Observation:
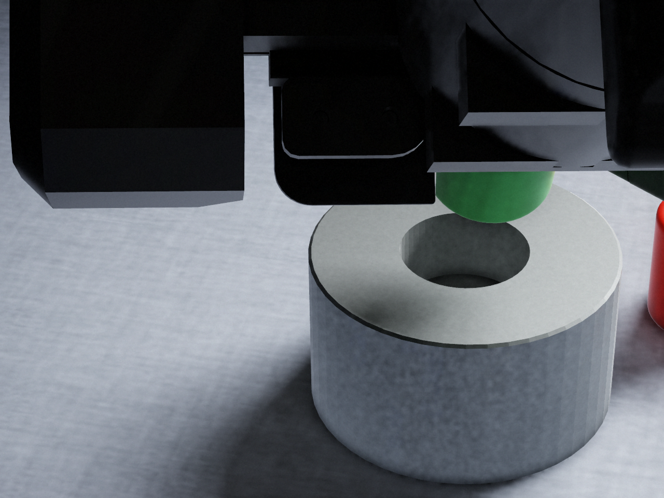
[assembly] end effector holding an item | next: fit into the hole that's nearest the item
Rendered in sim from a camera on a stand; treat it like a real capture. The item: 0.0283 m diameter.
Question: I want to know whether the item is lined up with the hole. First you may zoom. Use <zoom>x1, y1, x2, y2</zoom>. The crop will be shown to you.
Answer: <zoom>334, 60, 664, 390</zoom>
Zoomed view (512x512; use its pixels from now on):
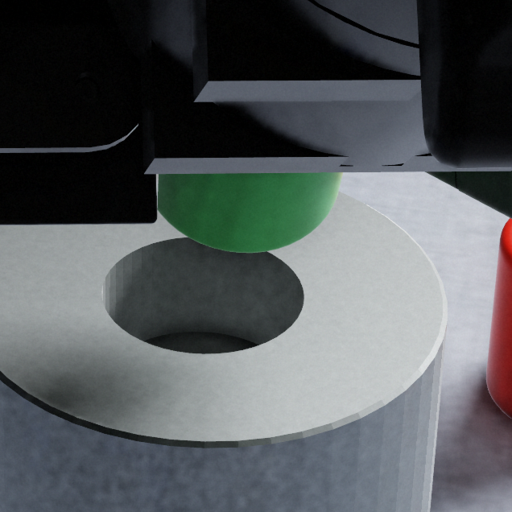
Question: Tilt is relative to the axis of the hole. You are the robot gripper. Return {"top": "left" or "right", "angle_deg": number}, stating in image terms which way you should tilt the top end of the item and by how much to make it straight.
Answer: {"top": "left", "angle_deg": 4.7}
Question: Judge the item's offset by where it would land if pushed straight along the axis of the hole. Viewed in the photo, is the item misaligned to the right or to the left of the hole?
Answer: Right
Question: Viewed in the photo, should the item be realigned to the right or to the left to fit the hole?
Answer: Left
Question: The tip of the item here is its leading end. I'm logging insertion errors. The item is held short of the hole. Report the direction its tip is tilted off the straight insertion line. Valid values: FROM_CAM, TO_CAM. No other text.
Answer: FROM_CAM
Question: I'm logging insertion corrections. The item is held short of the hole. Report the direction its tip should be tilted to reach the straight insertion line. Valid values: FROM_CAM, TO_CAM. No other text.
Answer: TO_CAM
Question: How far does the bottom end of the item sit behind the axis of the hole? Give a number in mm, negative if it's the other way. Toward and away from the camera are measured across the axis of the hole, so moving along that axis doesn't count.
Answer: 1.4
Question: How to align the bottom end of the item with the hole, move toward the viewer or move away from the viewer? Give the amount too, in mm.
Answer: 1.4 mm toward
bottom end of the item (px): [240, 173]
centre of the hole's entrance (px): [202, 293]
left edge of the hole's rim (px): [101, 290]
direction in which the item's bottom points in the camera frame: [-0.04, 0.54, 0.84]
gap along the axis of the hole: 20.2 mm
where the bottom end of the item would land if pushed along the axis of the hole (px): [235, 289]
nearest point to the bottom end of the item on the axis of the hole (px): [206, 178]
